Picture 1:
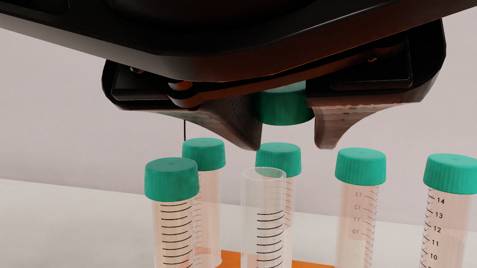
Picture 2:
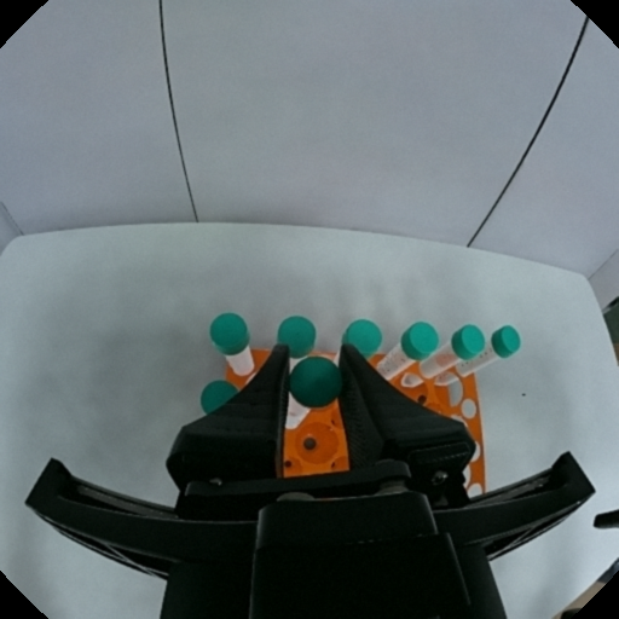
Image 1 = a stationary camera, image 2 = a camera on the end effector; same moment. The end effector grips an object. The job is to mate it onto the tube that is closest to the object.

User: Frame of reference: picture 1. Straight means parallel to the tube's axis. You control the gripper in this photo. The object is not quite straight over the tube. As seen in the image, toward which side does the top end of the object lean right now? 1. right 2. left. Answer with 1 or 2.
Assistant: 2

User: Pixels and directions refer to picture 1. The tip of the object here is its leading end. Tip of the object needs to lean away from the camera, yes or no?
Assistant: No

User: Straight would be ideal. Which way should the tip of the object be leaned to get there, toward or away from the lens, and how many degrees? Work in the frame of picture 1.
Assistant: Toward the lens, 9°

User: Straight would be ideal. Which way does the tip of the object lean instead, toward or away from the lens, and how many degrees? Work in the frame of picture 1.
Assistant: Away from the lens, 9°

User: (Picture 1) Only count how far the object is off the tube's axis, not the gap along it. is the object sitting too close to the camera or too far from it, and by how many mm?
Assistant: too far from the camera, 3.0 mm

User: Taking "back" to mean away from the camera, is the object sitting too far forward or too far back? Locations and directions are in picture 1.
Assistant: too far back

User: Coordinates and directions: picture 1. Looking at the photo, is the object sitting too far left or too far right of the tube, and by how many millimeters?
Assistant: Too far right, 7.4 mm

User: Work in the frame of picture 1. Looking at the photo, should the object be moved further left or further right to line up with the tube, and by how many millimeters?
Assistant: Further left, 7.4 mm
